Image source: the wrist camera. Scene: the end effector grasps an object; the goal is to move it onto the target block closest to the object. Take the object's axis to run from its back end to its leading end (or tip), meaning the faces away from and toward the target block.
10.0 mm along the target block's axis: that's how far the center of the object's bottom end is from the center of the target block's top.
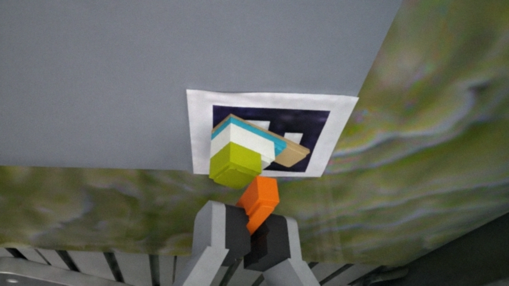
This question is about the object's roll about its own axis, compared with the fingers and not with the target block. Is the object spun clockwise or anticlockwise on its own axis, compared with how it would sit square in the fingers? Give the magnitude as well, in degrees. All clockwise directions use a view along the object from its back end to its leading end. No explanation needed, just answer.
anticlockwise, 6°
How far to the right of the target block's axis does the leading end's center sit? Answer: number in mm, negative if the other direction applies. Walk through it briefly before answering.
Leading end at (249, 199), target block at (235, 179)
Gap along the axis ≈ 10.0 mm
Pushed straight on, it lands at (249, 177)
Its miss has a component of 14.0 px to the right
Scale that way ≈ 2.46 px/mm
Offset = 14.0 / 2.46 = 5.7 mm
Answer: 5.7
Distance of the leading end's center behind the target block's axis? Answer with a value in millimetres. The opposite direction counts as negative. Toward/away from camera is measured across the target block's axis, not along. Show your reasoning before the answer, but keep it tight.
Leading end at (249, 199), target block at (235, 179)
Gap along the axis ≈ 10.0 mm
Pushed straight on, it lands at (249, 177)
Its miss has a component of 2.3 px toward the viewer
Scale that way ≈ 1.23 px/mm
Offset = 2.3 / 1.23 = 1.9 mm
Answer: -1.9
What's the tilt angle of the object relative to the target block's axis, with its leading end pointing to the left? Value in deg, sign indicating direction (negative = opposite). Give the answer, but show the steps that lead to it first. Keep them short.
Leading end at (249, 199)
10 mm back along its center line: (251, 223)
If it were straight, that would be at (249, 224)
The difference has a component of 1.4 px to the right
At about 2.71 px/mm, that's 1.4 / 2.71 = 0.5 mm
Its back end leans asin(0.5 / 10) = 3° that way, so its leading end points to the left
Answer: 3
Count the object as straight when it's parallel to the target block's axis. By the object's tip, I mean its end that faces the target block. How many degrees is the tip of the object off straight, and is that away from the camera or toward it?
5°, away from the camera
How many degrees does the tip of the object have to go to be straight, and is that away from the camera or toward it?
5°, toward the camera
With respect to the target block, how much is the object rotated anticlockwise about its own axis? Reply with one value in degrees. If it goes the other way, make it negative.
14
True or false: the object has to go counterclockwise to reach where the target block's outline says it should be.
False.
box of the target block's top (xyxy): [211, 167, 258, 190]
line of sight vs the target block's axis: 60°
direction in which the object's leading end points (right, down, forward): [-0.07, -0.75, 0.65]
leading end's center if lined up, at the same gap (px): (234, 201)
